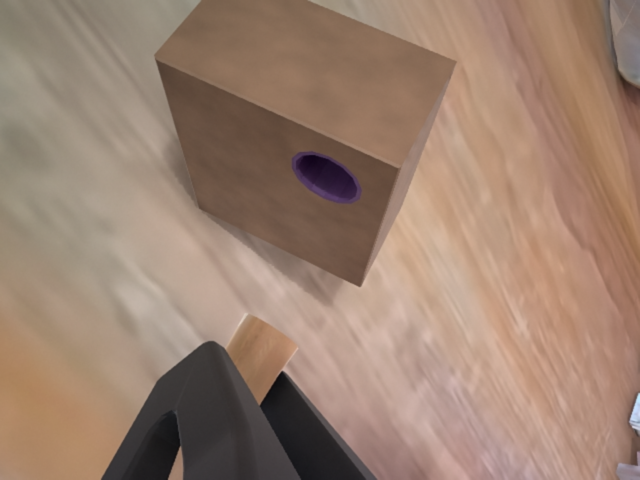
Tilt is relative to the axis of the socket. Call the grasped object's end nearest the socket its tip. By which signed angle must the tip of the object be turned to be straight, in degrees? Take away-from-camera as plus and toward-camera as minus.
+7°
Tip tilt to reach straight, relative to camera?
7° away from the camera.
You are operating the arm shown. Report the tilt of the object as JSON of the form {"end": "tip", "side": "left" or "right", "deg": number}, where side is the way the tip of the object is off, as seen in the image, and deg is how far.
{"end": "tip", "side": "right", "deg": 3}
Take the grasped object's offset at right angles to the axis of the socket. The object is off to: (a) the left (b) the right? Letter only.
b
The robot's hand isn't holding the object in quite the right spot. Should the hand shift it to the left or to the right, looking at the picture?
It should shift it to the left.
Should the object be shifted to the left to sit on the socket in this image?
Yes
